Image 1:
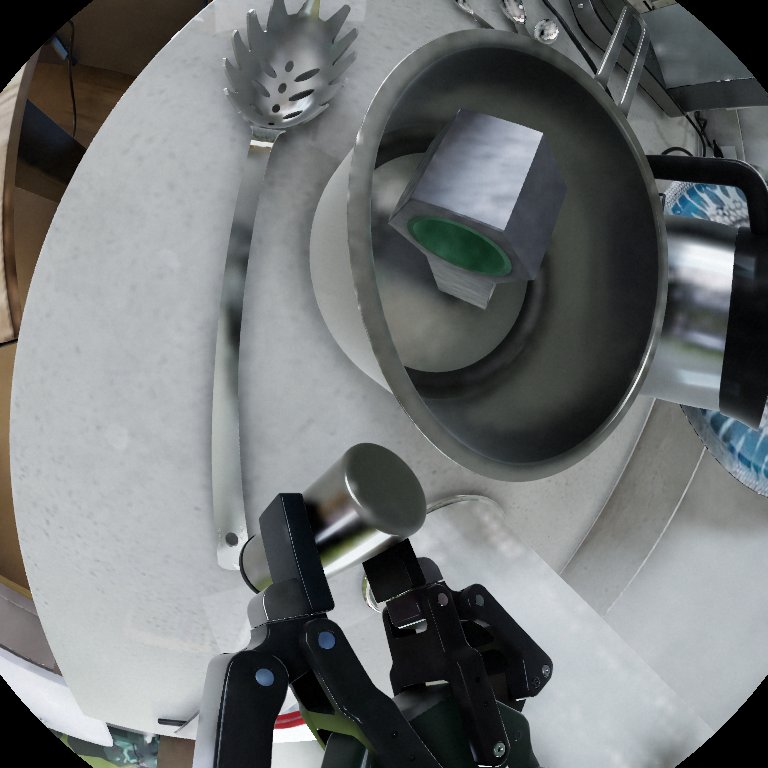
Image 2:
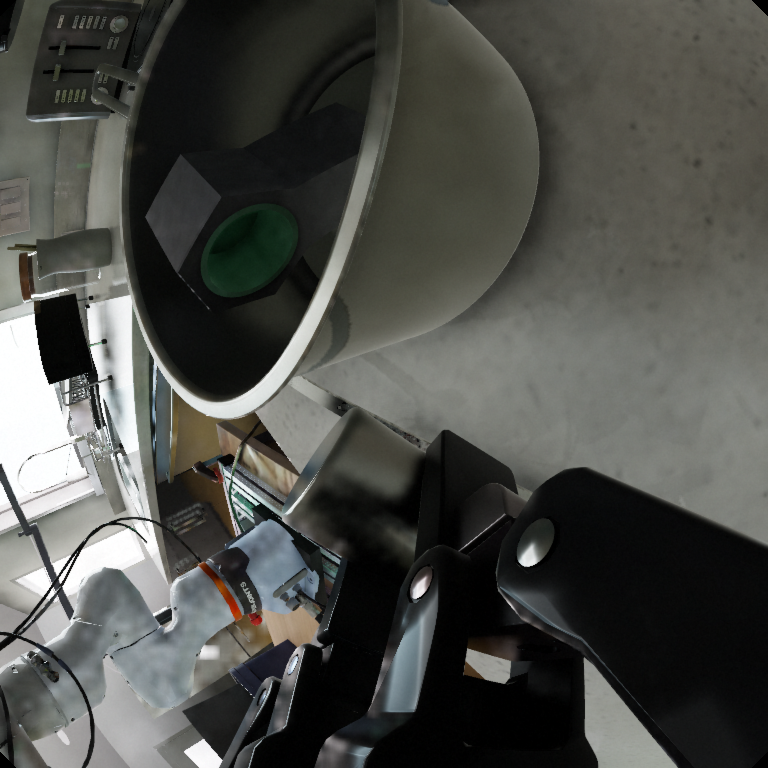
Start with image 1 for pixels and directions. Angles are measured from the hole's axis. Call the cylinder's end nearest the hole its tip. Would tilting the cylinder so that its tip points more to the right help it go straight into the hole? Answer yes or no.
no
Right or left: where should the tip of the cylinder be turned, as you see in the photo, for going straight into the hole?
left
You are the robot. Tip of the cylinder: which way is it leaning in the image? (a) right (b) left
a
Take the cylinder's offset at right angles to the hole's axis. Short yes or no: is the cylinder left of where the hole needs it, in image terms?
No
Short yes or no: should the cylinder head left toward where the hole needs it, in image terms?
Yes
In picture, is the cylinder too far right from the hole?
Yes
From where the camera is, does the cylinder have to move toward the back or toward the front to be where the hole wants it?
back
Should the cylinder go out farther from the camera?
Yes
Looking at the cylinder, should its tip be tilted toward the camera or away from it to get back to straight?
away
